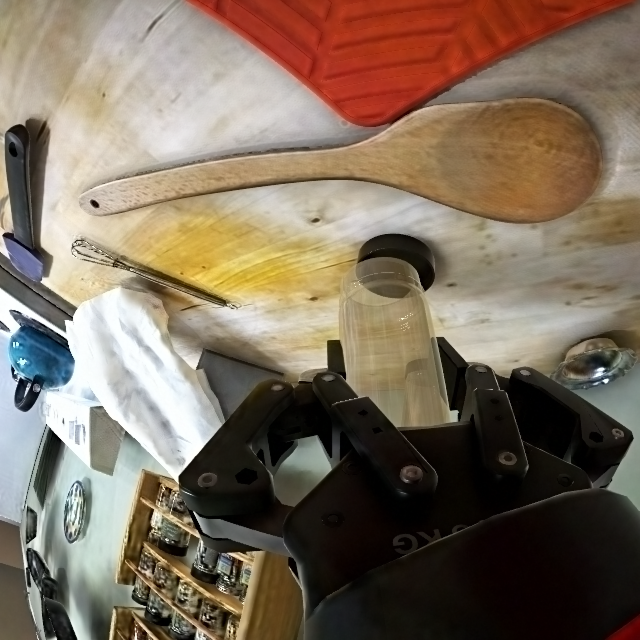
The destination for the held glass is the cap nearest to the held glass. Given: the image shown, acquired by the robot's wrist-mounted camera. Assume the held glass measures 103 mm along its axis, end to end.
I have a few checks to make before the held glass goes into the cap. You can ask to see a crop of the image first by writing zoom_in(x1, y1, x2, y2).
zoom_in(210, 190, 550, 530)
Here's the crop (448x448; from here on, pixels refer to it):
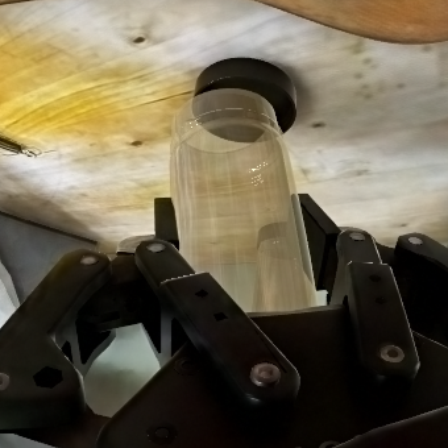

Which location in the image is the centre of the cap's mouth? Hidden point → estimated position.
[243, 112]

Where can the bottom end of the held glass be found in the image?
[223, 125]

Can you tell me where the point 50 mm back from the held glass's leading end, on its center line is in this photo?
[238, 232]

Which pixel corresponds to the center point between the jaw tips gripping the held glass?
[230, 216]

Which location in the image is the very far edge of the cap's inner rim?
[240, 141]

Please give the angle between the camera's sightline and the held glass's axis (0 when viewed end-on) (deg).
51°

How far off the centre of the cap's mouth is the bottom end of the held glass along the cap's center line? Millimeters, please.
16.9 mm

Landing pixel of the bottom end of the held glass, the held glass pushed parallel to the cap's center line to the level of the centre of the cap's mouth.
[227, 95]

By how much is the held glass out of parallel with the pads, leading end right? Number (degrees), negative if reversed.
+1

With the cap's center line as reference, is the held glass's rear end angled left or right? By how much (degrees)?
right, 12°

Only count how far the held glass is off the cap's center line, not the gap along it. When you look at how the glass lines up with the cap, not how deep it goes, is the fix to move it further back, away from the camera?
Yes

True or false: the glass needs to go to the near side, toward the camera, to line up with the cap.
False

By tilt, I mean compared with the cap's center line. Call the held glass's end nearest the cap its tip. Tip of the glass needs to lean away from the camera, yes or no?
No
